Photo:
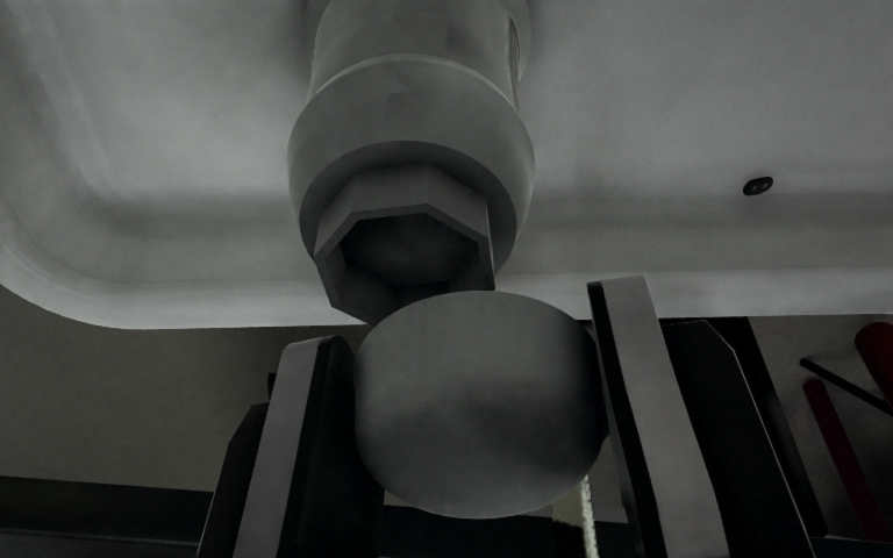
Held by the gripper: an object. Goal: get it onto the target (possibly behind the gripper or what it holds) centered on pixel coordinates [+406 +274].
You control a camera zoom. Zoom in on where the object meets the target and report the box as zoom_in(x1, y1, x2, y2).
zoom_in(190, 68, 680, 558)
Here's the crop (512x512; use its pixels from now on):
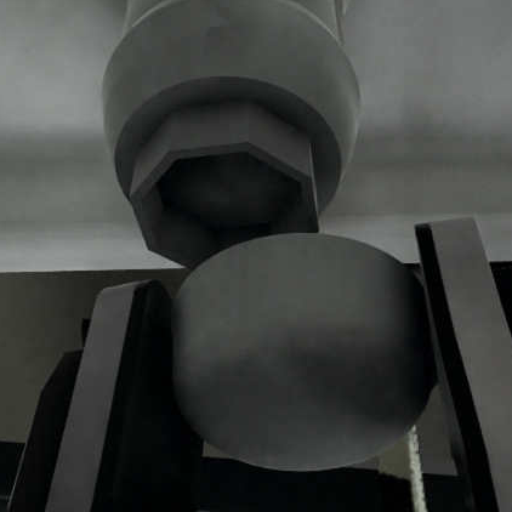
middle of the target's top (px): (226,215)
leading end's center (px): (300,327)
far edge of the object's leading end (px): (296,402)
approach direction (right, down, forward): [0.00, -0.70, 0.71]
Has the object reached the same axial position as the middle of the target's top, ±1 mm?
no
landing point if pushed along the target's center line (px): (296,237)
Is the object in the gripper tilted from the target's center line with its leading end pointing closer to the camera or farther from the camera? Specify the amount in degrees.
2.3° farther
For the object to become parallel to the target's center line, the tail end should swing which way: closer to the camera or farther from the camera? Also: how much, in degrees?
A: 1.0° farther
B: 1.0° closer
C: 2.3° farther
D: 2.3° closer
C
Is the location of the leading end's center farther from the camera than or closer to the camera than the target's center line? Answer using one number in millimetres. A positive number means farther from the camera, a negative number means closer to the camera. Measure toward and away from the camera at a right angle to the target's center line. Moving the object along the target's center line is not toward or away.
4.1
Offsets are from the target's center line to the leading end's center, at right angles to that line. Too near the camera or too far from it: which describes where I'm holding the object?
Too far from it.
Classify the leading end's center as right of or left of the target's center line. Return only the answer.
right
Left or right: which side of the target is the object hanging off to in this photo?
right
